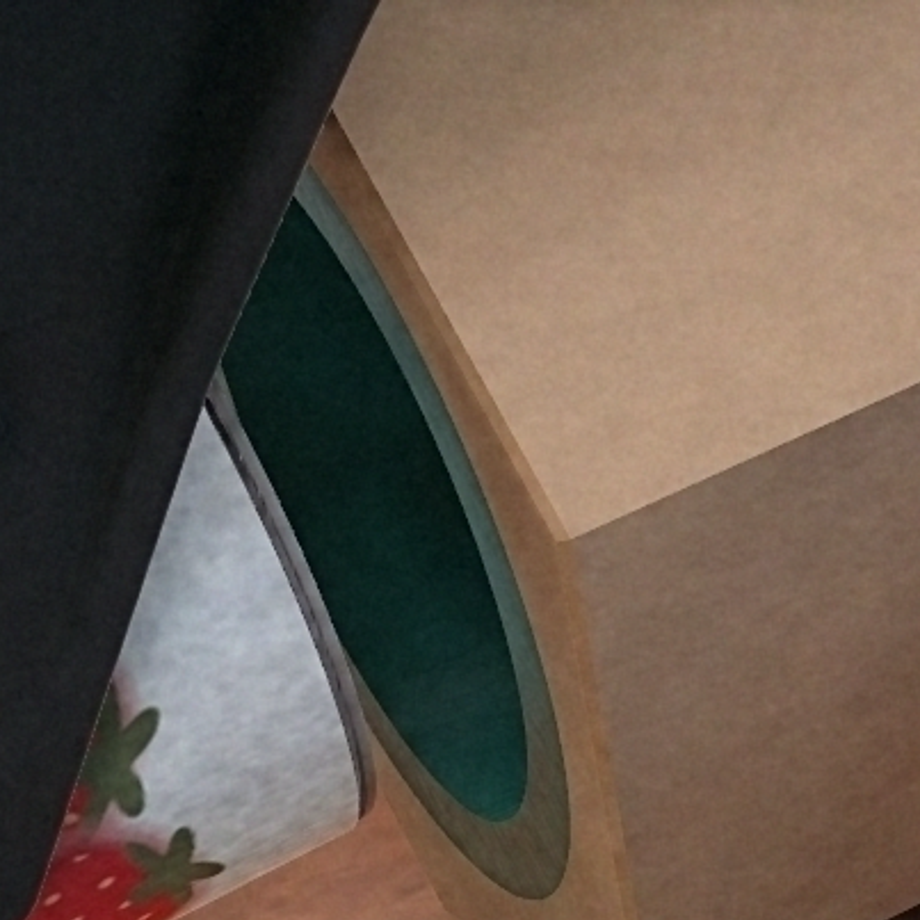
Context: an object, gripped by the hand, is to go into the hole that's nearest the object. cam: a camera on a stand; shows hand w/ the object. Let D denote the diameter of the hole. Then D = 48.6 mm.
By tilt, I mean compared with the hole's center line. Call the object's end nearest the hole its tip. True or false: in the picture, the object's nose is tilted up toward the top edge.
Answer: True
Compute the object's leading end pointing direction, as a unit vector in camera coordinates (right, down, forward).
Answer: [0.87, -0.43, 0.23]
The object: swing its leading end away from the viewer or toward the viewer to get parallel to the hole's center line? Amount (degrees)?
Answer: away, 2°
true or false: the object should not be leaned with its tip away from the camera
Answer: false
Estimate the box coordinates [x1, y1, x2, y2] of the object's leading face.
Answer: [59, 187, 379, 814]
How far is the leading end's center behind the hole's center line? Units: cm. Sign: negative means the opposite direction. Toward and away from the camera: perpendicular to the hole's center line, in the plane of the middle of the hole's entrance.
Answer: -0.21
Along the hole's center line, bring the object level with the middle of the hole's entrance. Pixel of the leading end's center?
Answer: (343, 448)
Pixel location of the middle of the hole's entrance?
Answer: (350, 483)
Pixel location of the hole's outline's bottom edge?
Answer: (500, 822)
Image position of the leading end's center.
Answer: (215, 504)
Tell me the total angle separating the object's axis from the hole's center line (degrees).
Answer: 3°
